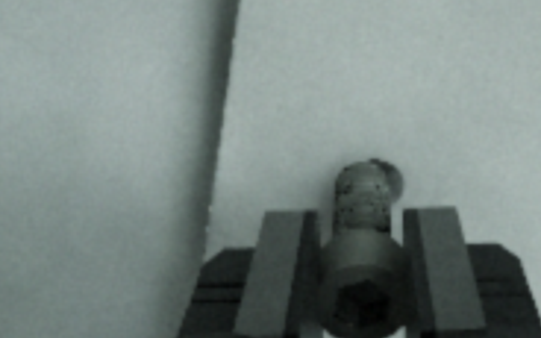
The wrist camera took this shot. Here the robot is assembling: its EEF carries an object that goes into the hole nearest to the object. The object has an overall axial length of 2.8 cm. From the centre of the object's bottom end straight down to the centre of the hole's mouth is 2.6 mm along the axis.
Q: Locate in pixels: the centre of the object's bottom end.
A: (362, 185)

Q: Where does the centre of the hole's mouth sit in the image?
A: (374, 185)

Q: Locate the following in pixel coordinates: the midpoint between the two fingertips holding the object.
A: (362, 302)

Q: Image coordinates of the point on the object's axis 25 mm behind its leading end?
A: (362, 291)

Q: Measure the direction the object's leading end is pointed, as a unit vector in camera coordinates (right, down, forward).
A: [-0.03, -0.40, 0.92]

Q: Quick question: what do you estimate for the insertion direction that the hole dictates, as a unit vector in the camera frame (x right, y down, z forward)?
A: [-0.03, -0.42, 0.91]

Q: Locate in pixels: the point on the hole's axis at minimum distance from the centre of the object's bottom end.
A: (374, 195)

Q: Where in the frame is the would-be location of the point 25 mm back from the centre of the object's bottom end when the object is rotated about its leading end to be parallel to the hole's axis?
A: (362, 294)

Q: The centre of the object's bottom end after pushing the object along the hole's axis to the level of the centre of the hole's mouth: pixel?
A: (362, 175)

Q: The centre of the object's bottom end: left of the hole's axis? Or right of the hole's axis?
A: left

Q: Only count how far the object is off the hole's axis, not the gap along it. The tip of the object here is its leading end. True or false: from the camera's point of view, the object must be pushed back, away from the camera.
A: True

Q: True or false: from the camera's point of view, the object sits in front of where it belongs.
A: True

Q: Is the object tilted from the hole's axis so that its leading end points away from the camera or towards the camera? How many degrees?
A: away, 1 deg
